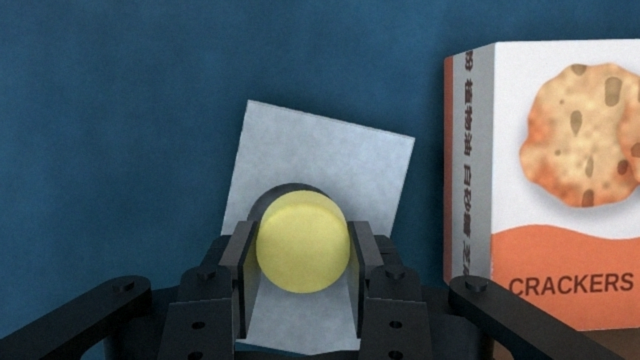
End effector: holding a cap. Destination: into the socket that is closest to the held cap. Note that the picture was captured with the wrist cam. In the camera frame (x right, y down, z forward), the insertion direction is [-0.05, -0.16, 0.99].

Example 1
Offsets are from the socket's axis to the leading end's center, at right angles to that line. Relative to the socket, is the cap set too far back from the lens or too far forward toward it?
Too far forward toward the lens, 1 mm.
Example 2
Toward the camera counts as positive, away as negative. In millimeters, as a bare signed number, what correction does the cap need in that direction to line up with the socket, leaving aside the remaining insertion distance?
-1
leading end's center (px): (303, 232)
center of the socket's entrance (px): (294, 230)
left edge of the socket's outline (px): (245, 232)
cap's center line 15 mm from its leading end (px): (303, 247)
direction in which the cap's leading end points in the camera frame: [-0.03, -0.21, 0.98]
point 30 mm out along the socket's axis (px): (294, 257)
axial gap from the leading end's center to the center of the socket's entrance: 6 mm
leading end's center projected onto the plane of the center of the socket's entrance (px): (303, 228)
